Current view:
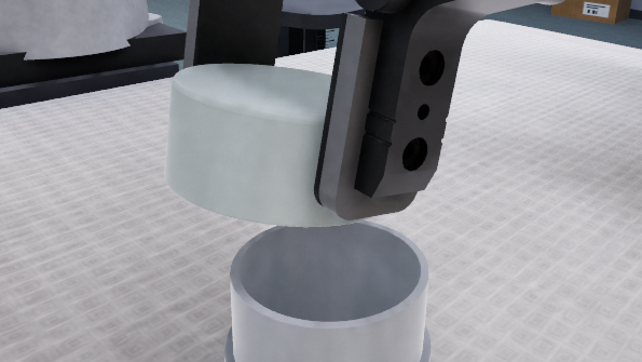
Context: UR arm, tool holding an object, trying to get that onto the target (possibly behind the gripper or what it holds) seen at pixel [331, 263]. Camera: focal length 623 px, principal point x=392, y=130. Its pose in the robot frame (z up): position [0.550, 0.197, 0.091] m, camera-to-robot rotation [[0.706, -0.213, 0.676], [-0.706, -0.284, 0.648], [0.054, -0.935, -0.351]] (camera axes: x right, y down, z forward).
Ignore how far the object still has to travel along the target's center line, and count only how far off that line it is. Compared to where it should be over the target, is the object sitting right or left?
left
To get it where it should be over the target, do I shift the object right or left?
right
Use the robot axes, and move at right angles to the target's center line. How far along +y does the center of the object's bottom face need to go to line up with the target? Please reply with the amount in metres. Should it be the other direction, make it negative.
-0.014
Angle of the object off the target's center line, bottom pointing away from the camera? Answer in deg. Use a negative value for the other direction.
-5.6
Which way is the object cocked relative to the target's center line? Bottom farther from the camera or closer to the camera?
closer
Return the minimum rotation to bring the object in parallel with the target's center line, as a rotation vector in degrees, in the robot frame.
[0, -9, 0]
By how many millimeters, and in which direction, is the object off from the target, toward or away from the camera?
10 mm away from the camera
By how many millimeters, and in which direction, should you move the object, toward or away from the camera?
10 mm toward the camera
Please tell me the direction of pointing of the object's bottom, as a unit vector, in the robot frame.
[-0.16, 0.00, -0.99]
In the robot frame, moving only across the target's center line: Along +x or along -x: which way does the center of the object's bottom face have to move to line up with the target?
+x
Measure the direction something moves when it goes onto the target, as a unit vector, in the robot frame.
[0.00, 0.00, -1.00]
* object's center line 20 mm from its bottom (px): x=293, y=96
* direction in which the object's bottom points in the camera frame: [-0.16, 0.96, 0.24]
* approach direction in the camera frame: [-0.05, 0.93, 0.35]
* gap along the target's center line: 0.017 m
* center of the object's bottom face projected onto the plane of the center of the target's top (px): x=283, y=243
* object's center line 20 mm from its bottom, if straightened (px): x=281, y=98
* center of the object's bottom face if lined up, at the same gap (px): x=332, y=199
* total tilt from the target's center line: 9.0°
